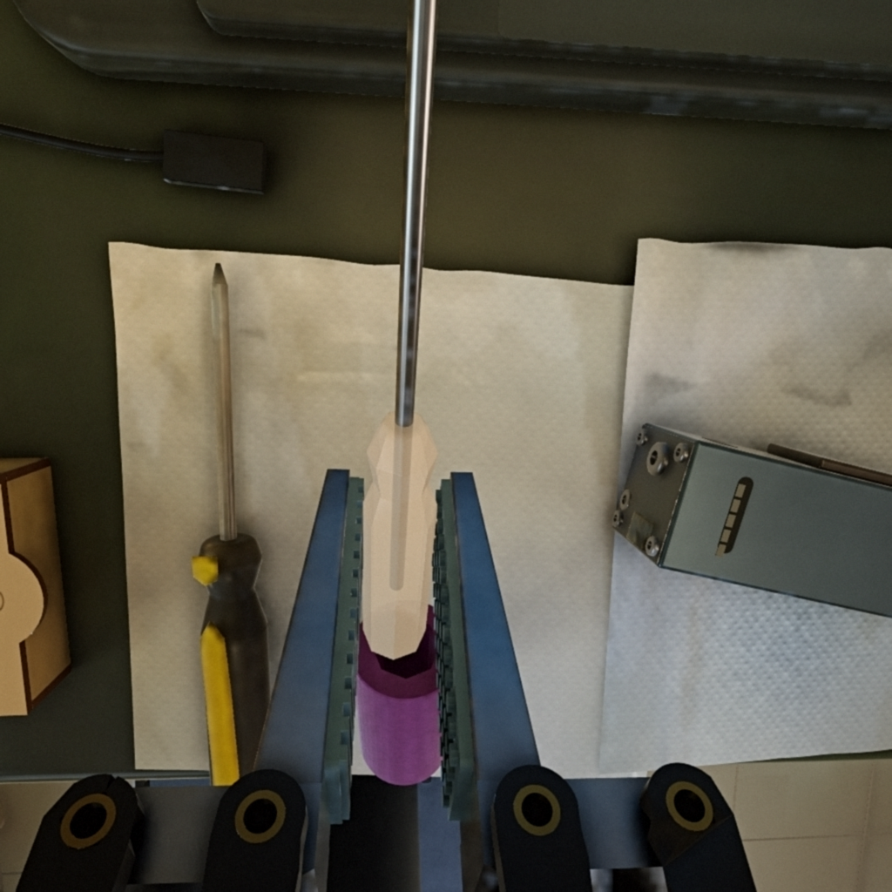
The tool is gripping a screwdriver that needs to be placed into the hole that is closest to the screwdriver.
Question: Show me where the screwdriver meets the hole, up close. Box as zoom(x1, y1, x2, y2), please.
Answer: zoom(280, 520, 520, 760)
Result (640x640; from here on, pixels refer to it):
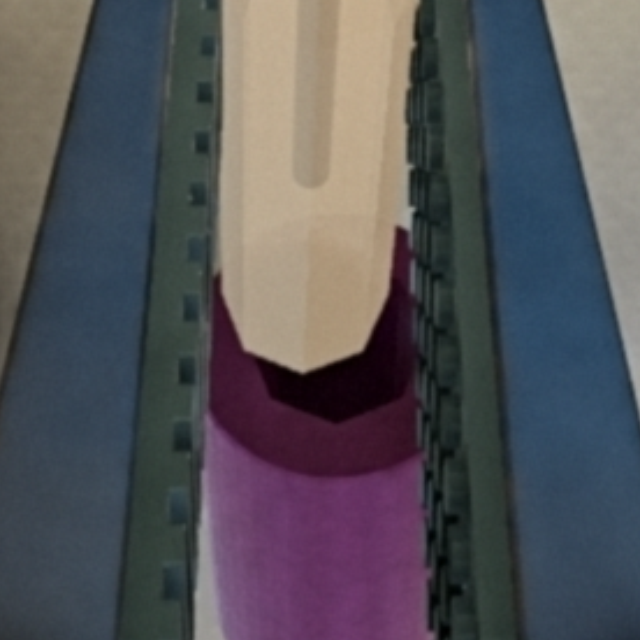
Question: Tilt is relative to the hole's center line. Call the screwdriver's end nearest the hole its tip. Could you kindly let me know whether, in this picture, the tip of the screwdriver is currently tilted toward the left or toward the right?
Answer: The tip is tilted toward the left.
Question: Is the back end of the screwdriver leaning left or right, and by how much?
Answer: Right, 2°
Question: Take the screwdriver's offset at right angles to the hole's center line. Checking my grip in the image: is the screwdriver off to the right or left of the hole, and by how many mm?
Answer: Left, 3.2 mm
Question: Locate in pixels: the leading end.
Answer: (304,303)
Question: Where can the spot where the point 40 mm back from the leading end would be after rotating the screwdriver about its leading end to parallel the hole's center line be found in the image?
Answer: (302,47)
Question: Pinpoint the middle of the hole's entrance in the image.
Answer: (337,337)
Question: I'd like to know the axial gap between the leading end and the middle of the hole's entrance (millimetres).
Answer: 7.4 mm
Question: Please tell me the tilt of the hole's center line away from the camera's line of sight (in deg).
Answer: 29°
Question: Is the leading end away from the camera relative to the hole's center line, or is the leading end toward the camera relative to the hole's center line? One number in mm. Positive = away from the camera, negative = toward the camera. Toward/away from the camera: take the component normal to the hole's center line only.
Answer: -0.4
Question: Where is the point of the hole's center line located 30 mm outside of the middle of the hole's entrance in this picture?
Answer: (340,166)
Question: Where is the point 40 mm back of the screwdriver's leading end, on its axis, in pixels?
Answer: (317,48)
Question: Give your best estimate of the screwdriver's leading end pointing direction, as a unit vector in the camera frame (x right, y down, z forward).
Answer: [-0.08, 0.72, 0.69]
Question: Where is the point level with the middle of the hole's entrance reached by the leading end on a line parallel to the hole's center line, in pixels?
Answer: (305,342)
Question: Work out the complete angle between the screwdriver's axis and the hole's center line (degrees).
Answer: 2°
